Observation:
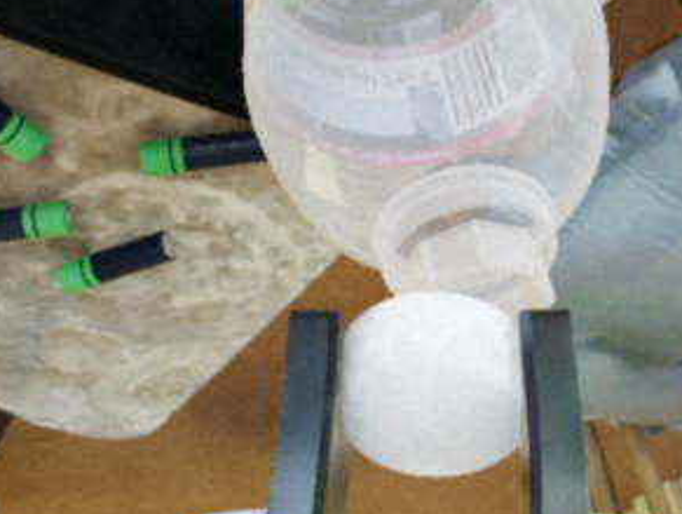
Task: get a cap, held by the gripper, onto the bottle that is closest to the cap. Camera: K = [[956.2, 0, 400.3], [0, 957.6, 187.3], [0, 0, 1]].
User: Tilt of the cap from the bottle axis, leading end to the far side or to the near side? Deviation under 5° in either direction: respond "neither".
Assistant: far side

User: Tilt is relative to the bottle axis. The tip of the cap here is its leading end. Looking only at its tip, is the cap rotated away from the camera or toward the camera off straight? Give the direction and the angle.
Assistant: Away from the camera, 10°

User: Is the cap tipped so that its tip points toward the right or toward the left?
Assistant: Its tip points toward the right.

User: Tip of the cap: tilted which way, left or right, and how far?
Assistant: 8° to the right

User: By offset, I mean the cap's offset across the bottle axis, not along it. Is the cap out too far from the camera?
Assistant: Yes

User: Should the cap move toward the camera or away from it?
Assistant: toward
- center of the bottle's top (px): [481, 309]
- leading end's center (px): [434, 359]
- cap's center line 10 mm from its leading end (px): [433, 417]
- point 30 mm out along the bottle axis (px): [527, 510]
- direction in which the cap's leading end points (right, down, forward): [0.04, -0.62, 0.78]
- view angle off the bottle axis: 56°
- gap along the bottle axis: 6 mm
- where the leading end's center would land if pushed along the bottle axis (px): [428, 324]
